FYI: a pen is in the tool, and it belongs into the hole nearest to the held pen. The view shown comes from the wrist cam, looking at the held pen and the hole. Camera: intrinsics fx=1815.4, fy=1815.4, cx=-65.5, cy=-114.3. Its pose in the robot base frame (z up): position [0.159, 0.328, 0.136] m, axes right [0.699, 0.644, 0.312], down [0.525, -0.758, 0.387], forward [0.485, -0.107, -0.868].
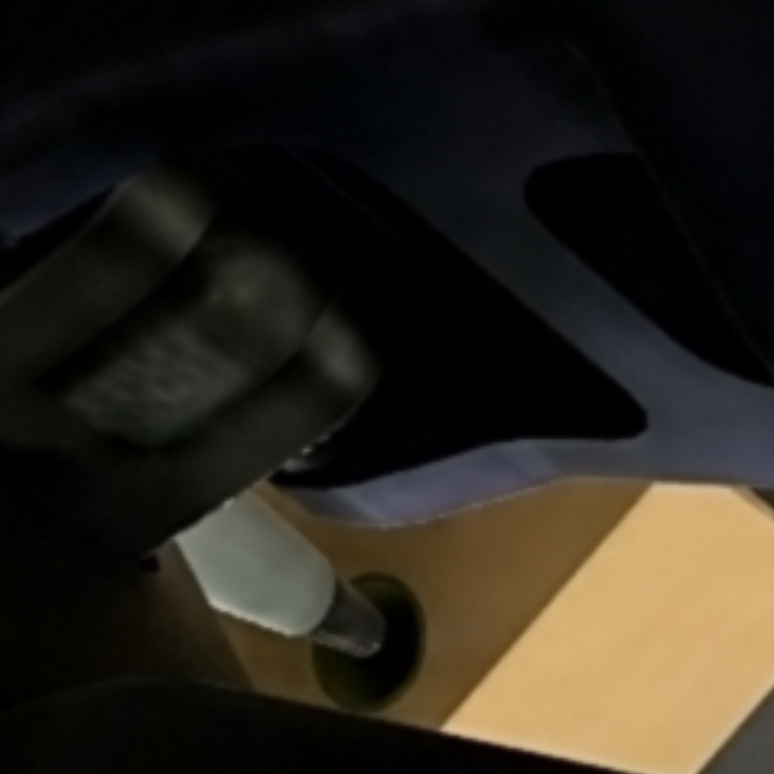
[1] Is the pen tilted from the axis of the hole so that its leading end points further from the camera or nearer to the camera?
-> Nearer
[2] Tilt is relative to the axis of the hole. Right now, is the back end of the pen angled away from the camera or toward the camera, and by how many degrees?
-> Away from the camera, 6 degrees
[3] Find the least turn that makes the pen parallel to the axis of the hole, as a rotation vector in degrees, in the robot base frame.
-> [0, 6, 0]
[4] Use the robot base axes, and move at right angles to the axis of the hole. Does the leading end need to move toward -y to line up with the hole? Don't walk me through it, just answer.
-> Yes
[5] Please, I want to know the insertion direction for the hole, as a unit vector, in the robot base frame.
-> [1.00, 0.00, 0.00]
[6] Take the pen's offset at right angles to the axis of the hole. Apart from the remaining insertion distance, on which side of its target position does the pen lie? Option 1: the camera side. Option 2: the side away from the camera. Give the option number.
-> 1
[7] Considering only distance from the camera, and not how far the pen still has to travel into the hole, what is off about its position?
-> It is too close to the camera
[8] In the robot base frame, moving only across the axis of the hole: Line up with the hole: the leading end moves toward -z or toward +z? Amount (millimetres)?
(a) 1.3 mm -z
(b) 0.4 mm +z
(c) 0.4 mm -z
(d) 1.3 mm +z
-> a
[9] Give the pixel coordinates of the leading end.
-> (368, 634)
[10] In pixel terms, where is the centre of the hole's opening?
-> (368, 641)
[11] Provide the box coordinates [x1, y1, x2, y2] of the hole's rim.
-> [318, 581, 419, 704]
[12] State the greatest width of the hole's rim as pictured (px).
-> 124 px
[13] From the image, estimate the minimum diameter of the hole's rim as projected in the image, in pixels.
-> 98 px
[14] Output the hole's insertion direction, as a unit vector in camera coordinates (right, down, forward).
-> [0.70, 0.53, 0.49]
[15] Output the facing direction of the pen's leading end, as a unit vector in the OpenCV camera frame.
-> [0.73, 0.56, 0.39]
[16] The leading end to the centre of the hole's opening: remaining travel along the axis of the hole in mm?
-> 2.5 mm
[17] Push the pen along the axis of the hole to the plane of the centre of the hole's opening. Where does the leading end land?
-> (385, 643)
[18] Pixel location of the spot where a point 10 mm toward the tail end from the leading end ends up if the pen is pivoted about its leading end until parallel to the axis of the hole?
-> (295, 593)
